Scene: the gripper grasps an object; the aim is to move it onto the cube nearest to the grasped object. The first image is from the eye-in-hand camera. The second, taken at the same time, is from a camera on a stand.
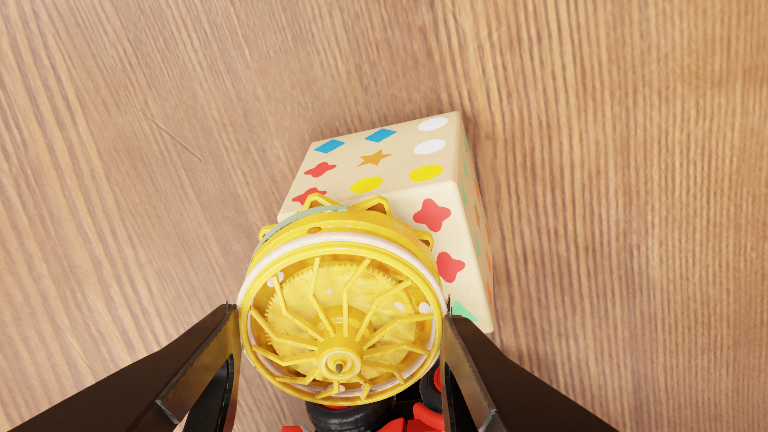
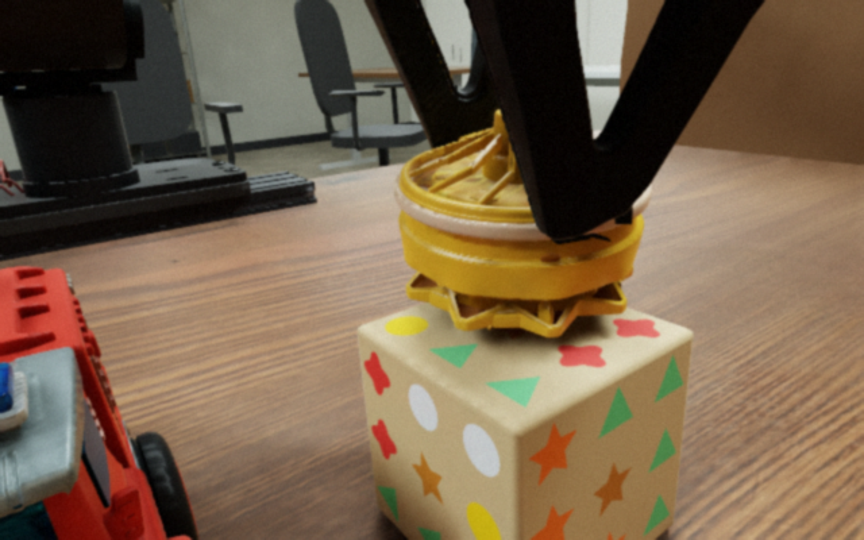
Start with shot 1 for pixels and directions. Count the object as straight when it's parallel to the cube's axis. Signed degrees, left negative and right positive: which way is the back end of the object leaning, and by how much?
+6°

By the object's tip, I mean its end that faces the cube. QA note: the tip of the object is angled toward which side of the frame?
Left

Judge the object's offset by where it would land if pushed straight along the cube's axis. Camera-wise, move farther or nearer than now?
Farther

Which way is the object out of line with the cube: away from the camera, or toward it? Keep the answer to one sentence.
It is out of line toward the camera.

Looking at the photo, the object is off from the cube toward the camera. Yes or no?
Yes

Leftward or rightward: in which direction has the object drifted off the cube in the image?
Leftward

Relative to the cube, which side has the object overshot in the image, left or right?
Left
